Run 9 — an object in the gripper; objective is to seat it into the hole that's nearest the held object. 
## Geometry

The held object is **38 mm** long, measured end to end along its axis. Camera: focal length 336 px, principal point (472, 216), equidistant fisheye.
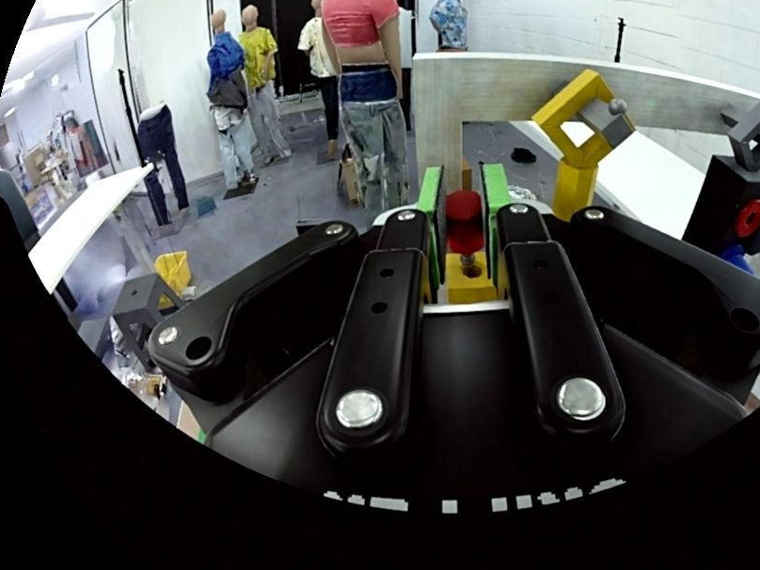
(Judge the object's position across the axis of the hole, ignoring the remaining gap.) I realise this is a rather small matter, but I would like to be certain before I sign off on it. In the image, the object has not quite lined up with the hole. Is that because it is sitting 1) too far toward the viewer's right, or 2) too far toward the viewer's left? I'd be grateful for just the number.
2
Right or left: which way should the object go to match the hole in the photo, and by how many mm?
Right, 1.9 mm
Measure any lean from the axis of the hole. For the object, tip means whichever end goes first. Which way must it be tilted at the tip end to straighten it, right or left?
left
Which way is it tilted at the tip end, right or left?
right
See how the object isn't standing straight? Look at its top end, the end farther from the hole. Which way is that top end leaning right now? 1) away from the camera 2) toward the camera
2
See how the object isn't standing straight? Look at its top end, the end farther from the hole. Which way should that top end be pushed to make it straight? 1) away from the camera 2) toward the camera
1
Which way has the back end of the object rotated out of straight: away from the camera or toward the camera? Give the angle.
Toward the camera, 11°
